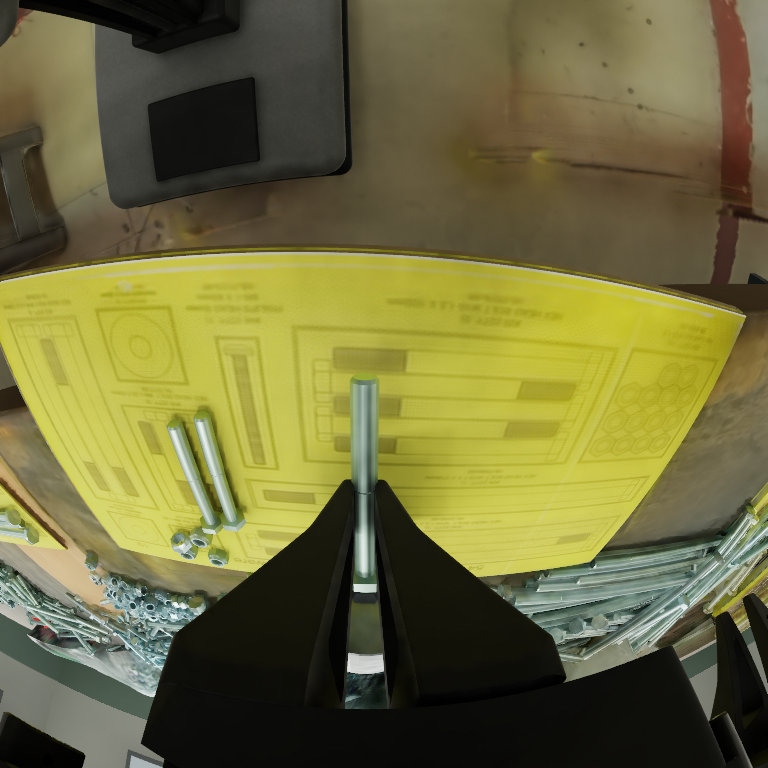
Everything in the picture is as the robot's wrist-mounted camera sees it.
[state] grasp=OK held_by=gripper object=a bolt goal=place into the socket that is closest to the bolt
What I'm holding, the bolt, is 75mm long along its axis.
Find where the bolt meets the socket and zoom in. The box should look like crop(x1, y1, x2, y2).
crop(300, 450, 530, 680)
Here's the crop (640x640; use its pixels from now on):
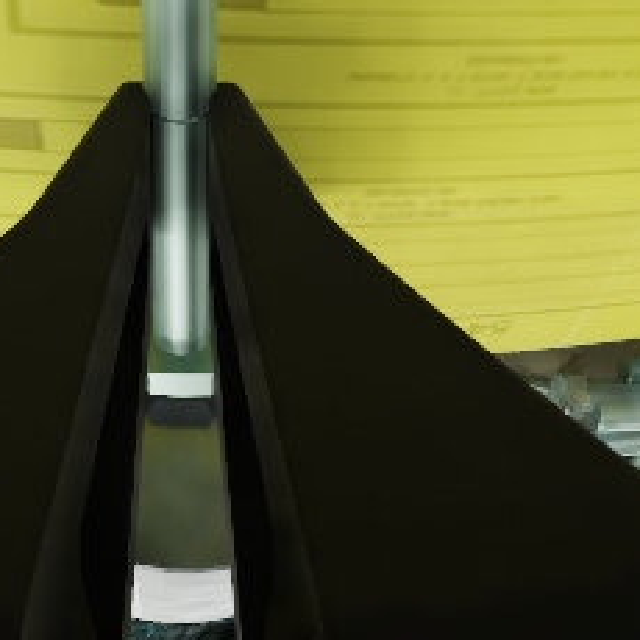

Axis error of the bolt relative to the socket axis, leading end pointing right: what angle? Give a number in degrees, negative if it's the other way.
1.6

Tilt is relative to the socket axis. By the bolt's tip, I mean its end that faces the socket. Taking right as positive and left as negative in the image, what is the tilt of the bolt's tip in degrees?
1.6°

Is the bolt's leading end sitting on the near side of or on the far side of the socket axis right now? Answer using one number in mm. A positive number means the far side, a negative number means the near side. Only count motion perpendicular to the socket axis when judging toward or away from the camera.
-5

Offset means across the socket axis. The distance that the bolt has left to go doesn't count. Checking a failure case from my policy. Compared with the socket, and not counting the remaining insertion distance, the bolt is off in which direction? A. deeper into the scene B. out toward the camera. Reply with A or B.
B

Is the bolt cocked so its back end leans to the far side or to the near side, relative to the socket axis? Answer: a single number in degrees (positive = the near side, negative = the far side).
-16.0
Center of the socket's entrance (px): [181, 384]
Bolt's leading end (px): [182, 361]
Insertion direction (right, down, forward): [-0.05, 0.81, 0.58]
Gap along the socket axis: 20 mm
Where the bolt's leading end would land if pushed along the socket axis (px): [180, 417]
